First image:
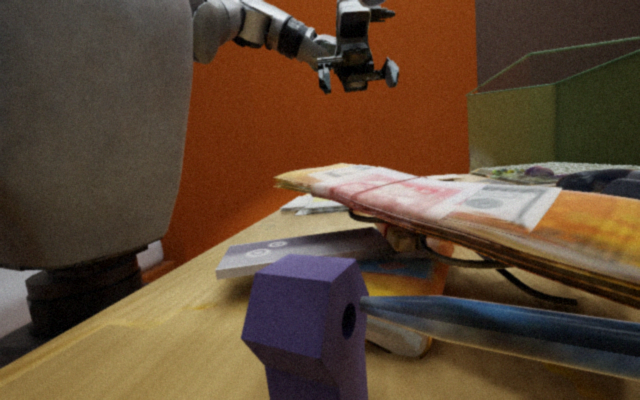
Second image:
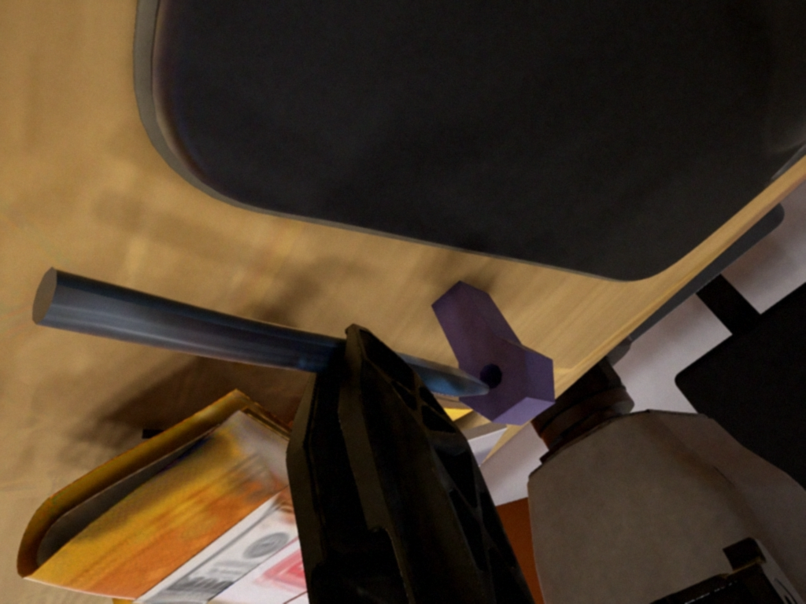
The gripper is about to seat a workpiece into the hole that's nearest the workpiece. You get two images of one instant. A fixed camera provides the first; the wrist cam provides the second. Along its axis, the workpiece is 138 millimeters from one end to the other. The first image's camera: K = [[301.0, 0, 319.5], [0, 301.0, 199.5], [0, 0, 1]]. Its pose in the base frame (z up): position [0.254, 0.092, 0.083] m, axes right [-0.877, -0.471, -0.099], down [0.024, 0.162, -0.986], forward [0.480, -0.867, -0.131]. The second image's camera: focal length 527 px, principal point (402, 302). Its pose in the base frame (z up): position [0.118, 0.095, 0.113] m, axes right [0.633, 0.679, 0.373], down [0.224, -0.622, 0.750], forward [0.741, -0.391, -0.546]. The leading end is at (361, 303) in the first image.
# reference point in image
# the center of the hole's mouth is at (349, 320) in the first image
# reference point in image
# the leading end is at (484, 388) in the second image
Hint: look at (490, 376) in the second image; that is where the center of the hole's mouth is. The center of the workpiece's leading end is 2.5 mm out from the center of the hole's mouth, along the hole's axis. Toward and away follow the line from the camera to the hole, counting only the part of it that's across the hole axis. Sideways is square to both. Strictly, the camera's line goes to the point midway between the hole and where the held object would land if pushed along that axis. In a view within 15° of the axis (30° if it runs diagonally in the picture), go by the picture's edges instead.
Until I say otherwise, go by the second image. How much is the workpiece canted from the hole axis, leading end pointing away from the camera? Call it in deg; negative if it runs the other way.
-1
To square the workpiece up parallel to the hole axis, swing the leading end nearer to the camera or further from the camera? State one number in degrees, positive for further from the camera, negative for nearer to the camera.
1
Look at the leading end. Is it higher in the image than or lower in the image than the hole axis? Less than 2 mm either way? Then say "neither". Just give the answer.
Lower
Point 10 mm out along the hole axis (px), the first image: (386, 327)
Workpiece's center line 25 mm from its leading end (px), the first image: (466, 320)
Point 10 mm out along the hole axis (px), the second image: (475, 372)
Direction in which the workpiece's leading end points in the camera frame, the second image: [0.65, 0.23, 0.73]
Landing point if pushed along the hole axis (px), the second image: (488, 389)
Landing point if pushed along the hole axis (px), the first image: (352, 302)
